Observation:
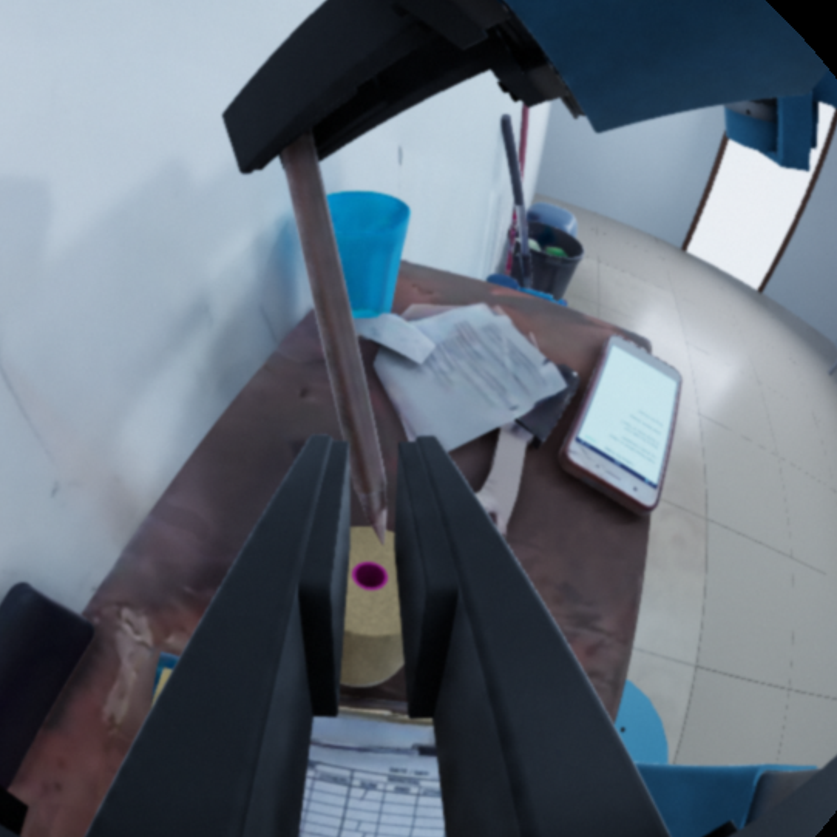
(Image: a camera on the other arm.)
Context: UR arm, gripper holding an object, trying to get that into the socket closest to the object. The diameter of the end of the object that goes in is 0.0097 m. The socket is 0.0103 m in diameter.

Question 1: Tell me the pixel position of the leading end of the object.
(382,543)

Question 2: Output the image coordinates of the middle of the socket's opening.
(370,575)

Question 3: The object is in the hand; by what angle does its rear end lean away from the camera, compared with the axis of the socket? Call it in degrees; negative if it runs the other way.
13

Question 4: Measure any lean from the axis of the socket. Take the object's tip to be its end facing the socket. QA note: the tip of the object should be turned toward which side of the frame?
Left

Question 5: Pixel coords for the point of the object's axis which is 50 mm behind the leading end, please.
(350,392)

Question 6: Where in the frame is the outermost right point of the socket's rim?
(384,579)

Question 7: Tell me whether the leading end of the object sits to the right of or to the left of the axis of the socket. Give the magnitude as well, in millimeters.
right, 1.6 mm

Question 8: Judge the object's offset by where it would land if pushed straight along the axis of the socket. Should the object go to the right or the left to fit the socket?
It should go to the left.

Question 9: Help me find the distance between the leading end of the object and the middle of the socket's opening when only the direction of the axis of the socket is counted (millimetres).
16.7 mm

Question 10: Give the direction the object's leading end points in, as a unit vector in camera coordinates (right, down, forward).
[0.20, 0.93, 0.29]
